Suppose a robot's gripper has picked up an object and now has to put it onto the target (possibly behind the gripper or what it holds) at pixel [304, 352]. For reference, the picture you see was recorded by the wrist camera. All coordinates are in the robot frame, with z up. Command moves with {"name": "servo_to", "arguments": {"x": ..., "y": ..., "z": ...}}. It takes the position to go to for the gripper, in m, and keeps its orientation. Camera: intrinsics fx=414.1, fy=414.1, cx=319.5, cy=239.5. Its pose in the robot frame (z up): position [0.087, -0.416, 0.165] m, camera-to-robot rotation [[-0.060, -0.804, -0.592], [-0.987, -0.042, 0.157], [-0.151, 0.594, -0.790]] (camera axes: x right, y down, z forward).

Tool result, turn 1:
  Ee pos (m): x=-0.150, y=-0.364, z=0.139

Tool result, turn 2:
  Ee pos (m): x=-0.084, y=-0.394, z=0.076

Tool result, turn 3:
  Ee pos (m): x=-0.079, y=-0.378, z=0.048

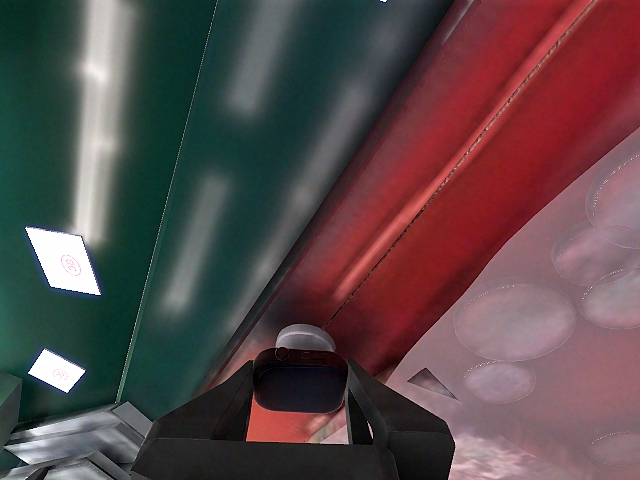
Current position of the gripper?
x=-0.079, y=-0.378, z=0.048
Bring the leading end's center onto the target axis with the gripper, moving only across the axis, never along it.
{"name": "servo_to", "arguments": {"x": -0.077, "y": -0.378, "z": 0.048}}
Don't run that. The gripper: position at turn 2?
x=-0.084, y=-0.394, z=0.076
